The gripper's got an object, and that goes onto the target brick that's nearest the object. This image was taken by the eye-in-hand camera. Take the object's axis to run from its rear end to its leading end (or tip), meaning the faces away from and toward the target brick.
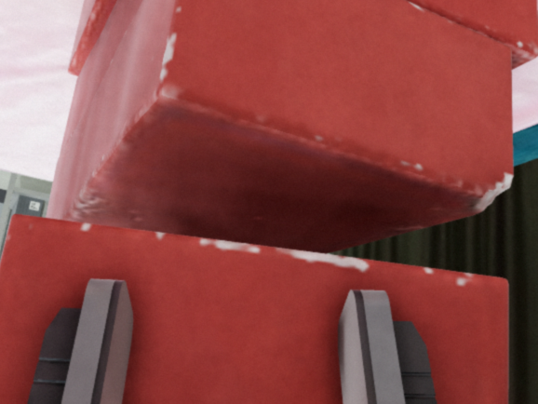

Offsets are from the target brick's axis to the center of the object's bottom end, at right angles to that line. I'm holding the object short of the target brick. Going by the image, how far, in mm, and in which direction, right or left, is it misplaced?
21.0 mm, right
